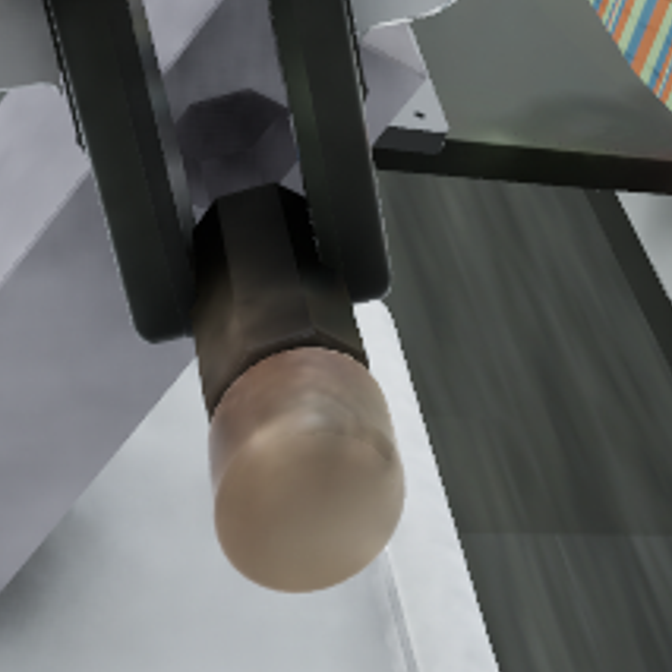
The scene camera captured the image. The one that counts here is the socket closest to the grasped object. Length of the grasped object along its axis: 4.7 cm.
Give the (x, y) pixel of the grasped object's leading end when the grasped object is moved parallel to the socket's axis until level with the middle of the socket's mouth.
[226, 135]
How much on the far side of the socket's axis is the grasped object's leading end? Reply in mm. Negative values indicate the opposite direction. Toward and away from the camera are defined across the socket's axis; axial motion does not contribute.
-2.3
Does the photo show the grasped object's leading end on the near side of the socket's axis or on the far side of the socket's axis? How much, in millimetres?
near side, 2.3 mm
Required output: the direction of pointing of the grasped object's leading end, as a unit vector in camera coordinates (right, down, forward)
[-0.31, -0.43, 0.85]
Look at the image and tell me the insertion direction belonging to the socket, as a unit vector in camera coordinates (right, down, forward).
[-0.33, -0.59, 0.74]
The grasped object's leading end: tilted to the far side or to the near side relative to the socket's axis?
far side
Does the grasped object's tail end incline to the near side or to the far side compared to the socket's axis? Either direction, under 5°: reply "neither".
near side
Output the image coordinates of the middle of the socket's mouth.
[230, 152]
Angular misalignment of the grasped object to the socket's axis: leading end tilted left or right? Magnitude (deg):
right, 0.3°
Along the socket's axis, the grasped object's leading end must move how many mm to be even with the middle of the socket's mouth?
19.4 mm
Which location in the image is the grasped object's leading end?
[255, 243]
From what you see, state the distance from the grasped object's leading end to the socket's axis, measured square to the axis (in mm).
2.3 mm
